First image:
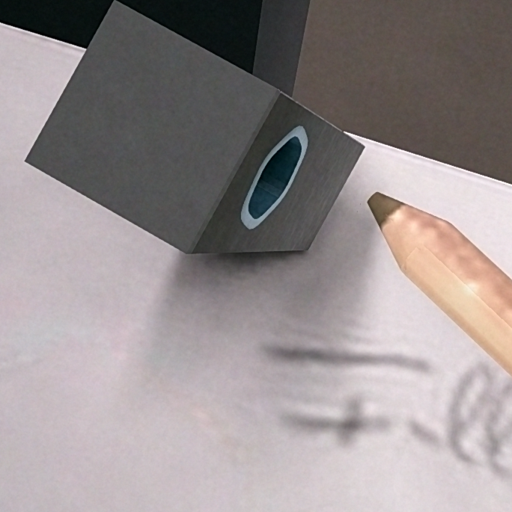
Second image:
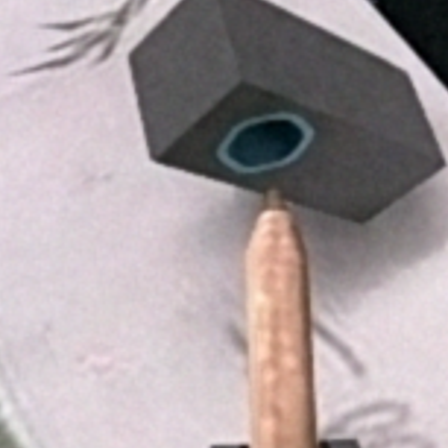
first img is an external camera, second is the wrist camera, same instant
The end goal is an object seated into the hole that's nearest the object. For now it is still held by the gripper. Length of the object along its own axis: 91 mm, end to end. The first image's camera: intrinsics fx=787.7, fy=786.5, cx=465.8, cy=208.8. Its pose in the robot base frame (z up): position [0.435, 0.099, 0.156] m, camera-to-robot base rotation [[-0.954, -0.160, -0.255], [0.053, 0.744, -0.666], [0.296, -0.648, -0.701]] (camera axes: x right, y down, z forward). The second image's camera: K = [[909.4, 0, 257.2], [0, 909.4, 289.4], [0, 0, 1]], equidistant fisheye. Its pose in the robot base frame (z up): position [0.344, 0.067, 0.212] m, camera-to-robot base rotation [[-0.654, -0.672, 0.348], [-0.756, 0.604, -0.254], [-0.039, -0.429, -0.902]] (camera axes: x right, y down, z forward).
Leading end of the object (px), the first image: (372, 197)
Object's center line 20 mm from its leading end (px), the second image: (278, 288)
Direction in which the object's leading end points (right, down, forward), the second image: [-0.03, -0.95, 0.32]
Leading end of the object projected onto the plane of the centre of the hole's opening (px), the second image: (250, 116)
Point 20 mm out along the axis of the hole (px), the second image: (289, 220)
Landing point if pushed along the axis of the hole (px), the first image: (275, 143)
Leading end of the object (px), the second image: (274, 192)
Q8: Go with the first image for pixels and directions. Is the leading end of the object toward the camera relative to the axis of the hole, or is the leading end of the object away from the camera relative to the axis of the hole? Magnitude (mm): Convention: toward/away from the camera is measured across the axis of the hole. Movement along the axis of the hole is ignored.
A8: 10.2 mm toward
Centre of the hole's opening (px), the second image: (265, 143)
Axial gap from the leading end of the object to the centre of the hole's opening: 19.4 mm
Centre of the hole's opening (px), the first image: (275, 178)
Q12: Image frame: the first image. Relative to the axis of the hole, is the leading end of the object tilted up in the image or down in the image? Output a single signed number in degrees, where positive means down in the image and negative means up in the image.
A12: -14
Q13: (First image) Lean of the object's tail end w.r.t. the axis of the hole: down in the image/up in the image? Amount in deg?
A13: 14° down
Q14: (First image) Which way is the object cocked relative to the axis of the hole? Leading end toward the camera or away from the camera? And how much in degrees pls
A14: 3° away
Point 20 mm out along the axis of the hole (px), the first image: (369, 230)
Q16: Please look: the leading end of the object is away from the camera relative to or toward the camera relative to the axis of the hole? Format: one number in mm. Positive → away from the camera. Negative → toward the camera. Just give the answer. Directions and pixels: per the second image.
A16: -11.4
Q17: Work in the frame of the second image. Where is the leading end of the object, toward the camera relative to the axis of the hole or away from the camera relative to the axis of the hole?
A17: Toward
